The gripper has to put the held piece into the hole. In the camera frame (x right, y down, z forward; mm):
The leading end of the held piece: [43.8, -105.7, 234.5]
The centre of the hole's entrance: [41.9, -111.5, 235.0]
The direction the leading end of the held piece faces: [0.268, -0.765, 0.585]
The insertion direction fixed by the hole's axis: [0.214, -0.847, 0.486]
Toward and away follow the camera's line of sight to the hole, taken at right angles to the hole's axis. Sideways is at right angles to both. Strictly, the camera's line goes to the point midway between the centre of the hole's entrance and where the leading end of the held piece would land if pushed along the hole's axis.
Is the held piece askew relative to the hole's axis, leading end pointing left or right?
Right
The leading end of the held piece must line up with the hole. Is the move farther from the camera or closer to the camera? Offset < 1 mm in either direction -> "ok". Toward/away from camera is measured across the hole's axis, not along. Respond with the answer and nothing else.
Closer
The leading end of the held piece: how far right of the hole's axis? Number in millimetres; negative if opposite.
+3.0
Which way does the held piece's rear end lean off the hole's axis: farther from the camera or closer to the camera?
Closer
